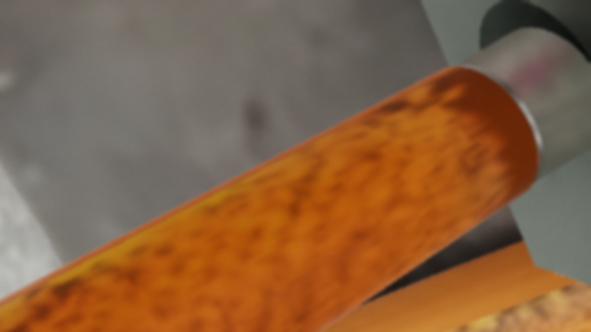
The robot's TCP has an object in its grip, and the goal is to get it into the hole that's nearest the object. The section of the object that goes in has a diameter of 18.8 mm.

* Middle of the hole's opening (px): (538, 77)
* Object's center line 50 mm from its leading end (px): (211, 291)
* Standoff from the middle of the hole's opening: 5.4 mm
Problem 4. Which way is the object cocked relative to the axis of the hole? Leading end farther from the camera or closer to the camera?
Farther
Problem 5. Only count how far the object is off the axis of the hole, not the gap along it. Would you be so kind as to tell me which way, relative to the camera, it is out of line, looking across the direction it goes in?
Toward the camera
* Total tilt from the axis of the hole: 5 degrees
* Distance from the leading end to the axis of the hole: 13.4 mm
